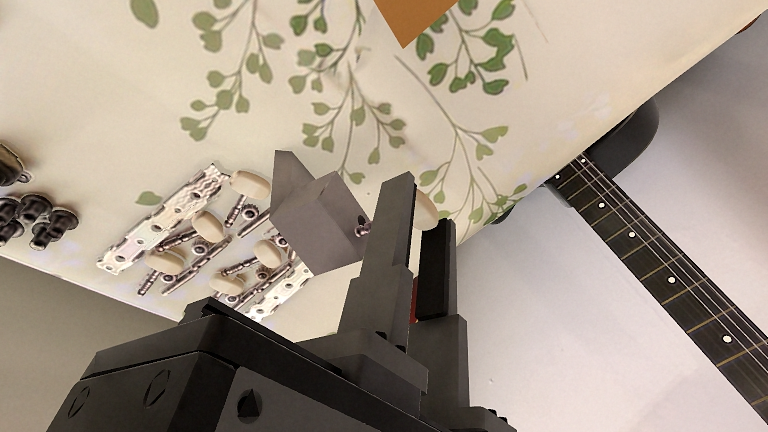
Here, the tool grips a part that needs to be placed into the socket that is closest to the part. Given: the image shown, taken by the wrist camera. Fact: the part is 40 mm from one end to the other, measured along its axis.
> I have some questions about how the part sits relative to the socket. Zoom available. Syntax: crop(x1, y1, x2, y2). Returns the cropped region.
crop(310, 170, 410, 270)
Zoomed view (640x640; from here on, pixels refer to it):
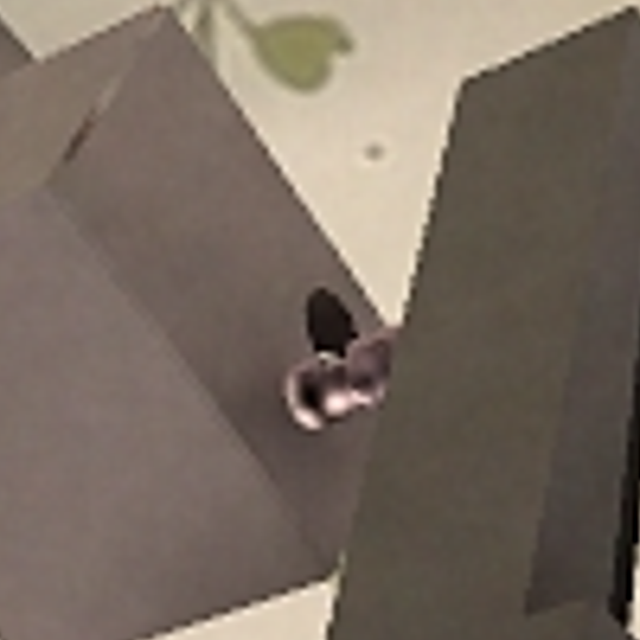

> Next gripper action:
Tilt the part's back end 5° away from the camera, pivoting on its leading end. Move the part 0.0036 m up in the image and 0.0078 m away from the camera. Then guide it straight in.

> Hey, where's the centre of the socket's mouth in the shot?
(333, 334)

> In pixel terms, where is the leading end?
(307, 396)

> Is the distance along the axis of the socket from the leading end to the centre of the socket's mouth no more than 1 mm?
yes

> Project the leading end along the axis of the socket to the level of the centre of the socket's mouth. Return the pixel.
(301, 399)
